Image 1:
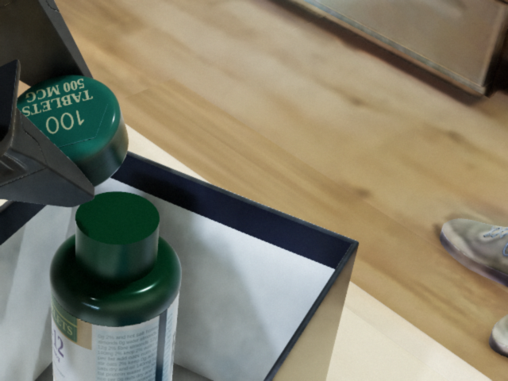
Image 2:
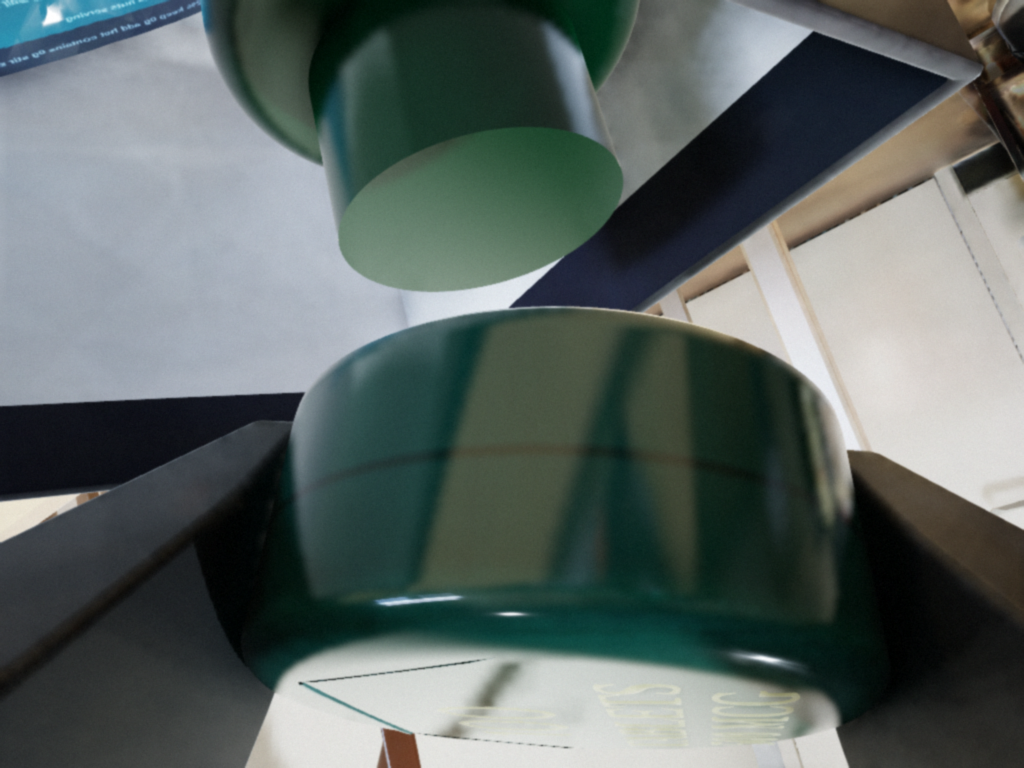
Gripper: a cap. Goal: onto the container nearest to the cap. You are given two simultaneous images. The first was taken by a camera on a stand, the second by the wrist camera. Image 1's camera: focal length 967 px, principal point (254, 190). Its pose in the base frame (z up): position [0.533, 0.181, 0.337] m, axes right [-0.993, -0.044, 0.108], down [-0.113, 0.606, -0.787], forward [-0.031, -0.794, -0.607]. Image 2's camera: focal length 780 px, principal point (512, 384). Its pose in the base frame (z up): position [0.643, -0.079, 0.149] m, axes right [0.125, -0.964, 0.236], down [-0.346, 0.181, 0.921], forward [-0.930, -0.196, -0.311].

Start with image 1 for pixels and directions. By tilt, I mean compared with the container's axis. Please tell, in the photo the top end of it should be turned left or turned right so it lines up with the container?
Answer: right
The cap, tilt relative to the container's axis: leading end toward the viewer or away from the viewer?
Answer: Away
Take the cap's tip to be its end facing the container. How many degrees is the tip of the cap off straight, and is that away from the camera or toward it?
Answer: 16°, away from the camera
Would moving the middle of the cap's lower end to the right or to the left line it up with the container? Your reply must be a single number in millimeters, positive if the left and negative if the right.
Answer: -16
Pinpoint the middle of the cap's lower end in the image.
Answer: (73, 149)
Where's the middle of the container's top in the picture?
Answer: (117, 217)
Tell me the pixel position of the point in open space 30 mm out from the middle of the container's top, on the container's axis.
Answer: (119, 151)
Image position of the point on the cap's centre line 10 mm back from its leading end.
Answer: (66, 131)
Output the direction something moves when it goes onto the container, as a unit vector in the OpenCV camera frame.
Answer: [-0.11, 0.79, 0.61]
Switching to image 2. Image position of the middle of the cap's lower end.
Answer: (561, 458)
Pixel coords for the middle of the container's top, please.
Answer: (483, 222)
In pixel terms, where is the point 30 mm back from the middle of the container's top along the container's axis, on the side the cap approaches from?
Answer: (554, 491)
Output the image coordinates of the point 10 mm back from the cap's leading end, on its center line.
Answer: (558, 589)
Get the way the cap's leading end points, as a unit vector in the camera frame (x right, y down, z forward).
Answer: [0.05, -0.85, 0.52]
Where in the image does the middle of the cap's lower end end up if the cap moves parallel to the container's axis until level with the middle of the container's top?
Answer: (472, 129)
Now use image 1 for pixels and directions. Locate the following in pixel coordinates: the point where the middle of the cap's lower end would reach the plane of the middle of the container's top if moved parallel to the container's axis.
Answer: (73, 216)
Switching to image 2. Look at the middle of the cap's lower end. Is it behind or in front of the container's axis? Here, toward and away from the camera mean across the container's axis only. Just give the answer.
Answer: In front
